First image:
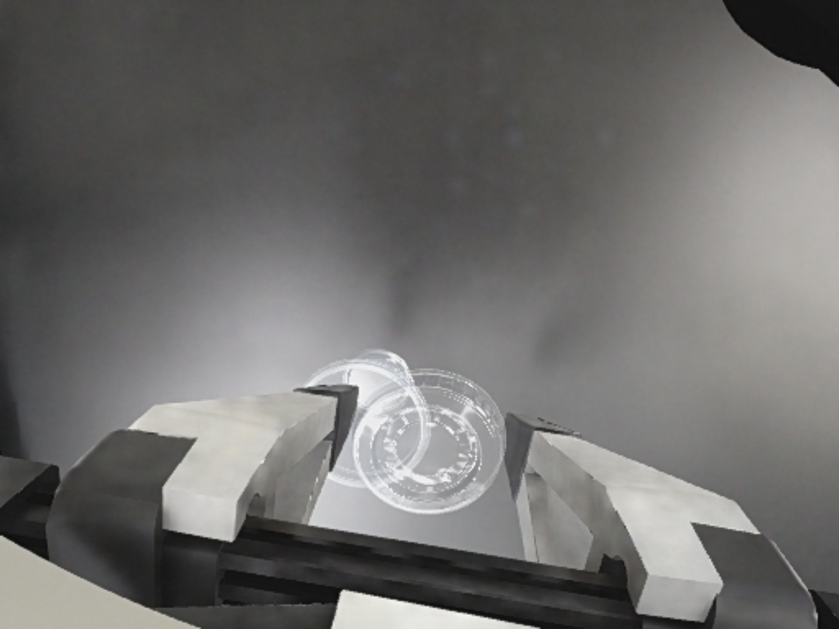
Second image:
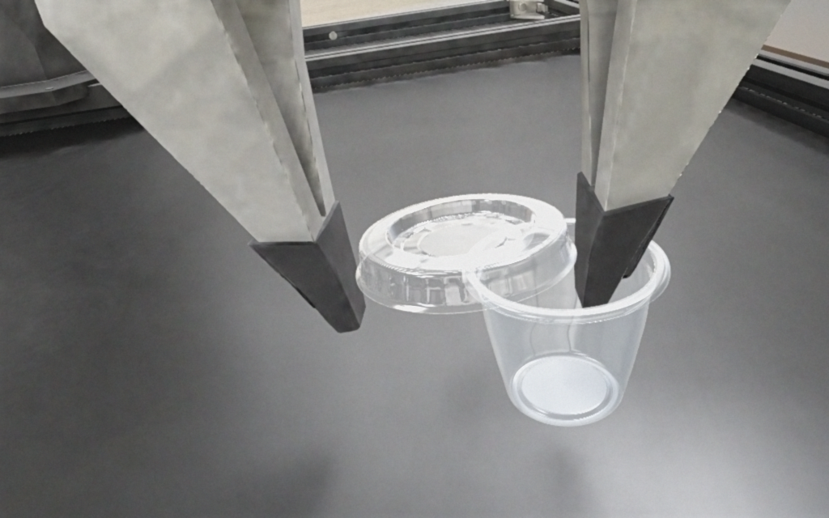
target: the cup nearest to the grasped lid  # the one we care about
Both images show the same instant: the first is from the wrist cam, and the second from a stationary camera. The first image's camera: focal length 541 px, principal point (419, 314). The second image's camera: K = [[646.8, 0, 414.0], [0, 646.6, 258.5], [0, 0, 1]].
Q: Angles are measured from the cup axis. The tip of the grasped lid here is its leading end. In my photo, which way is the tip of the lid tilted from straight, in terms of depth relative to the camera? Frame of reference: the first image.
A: Toward the camera
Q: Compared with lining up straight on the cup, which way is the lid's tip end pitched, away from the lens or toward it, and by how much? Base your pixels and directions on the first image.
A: Toward the lens, 4°
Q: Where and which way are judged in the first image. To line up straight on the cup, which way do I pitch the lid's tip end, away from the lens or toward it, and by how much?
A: Away from the lens, 4°
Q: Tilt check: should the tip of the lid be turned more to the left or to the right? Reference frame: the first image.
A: right
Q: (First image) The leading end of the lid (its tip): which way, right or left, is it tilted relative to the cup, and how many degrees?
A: Left, 2°
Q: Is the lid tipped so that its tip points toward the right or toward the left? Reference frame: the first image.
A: Its tip points toward the left.
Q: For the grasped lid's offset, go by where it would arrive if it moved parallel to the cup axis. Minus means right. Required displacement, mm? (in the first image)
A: 20.8 mm
